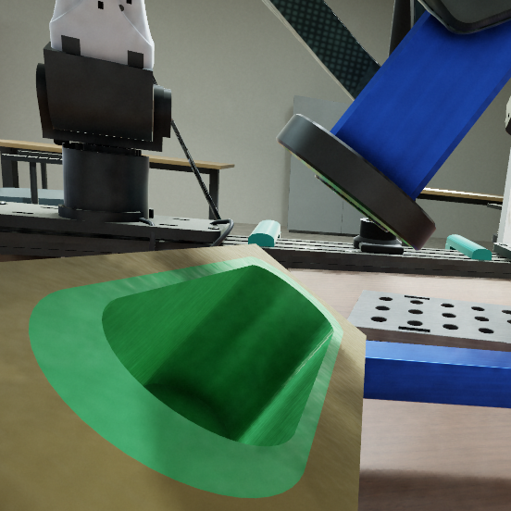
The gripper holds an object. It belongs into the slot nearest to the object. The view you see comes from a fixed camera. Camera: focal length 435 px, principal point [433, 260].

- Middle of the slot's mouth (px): [266, 321]
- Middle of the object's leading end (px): [350, 202]
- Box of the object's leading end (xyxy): [274, 139, 418, 252]
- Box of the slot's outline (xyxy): [104, 265, 332, 443]
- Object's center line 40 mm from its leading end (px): [482, 34]
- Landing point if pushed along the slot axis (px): [255, 308]

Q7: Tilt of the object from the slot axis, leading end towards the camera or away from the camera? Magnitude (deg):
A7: Away, 1 degree

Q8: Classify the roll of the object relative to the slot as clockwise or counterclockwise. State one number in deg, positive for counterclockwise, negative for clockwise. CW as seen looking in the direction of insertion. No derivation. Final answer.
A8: 4

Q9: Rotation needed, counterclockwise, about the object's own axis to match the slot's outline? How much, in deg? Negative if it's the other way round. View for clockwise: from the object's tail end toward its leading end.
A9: -4

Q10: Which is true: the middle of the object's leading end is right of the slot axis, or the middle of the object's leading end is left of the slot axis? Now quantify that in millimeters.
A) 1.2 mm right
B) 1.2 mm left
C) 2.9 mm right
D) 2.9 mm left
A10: D

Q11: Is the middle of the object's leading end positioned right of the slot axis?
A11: No

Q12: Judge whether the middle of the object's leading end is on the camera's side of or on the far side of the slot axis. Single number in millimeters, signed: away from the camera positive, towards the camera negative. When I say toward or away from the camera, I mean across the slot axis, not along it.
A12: 2.0

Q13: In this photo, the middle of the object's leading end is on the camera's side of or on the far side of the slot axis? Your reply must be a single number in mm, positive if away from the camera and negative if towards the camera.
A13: 2.0

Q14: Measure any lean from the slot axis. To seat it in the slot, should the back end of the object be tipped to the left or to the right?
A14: right
